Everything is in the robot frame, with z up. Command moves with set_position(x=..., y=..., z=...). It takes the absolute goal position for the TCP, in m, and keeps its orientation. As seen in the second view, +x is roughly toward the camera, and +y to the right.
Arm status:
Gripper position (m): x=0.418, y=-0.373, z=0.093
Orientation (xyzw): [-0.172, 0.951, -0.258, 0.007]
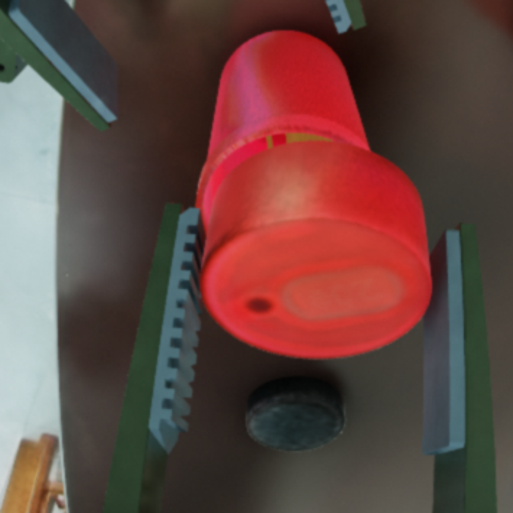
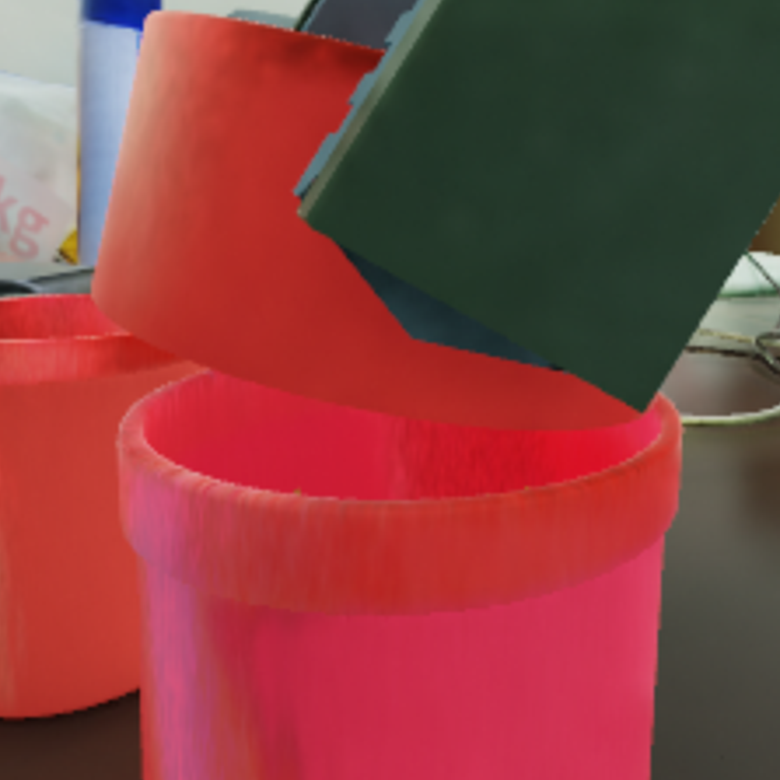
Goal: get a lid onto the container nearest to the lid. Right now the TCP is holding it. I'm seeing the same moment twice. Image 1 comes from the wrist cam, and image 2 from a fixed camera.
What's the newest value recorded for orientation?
[-0.172, 0.951, -0.258, 0.007]
